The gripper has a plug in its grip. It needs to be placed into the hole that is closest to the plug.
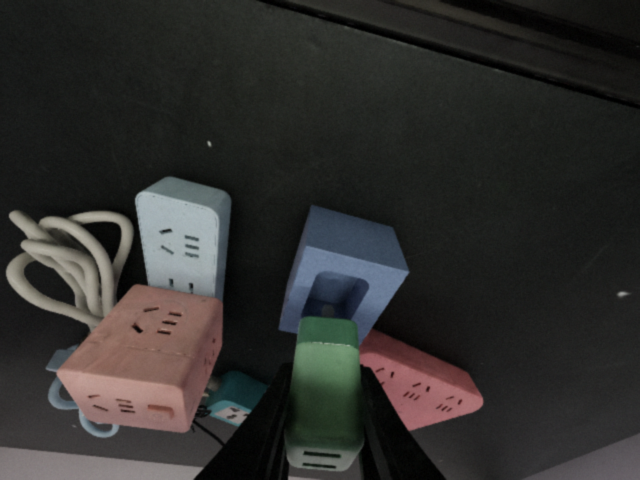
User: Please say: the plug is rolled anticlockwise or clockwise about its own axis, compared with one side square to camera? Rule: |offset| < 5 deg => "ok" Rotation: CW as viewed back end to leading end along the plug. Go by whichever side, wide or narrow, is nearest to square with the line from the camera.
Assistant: ok
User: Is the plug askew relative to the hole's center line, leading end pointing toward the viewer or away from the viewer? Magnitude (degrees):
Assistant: 4 deg toward
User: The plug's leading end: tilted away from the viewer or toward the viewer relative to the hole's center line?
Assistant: Toward
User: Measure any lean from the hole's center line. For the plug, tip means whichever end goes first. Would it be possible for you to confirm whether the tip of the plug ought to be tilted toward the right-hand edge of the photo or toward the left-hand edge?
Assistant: It ought to be tilted toward the left-hand edge.
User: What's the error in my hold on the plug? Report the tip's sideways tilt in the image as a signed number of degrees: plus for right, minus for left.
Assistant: 2°
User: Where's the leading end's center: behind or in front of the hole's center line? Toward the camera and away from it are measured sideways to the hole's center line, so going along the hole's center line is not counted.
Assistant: In front
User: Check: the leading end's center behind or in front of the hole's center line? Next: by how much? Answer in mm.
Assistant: 5.1 mm in front
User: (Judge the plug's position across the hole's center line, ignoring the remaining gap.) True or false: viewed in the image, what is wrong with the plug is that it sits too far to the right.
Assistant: False
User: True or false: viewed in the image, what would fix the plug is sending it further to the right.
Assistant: True
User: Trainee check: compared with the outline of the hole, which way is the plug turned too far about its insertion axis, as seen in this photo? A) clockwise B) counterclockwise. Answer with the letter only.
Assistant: B
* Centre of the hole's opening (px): [333, 302]
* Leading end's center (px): [327, 312]
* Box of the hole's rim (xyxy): [298, 268, 373, 330]
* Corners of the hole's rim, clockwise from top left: [318, 268], [373, 281], [344, 330], [298, 320]
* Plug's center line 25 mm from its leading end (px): [325, 358]
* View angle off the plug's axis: 56 deg
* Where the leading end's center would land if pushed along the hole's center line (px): [327, 296]
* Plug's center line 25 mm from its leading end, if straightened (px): [326, 356]
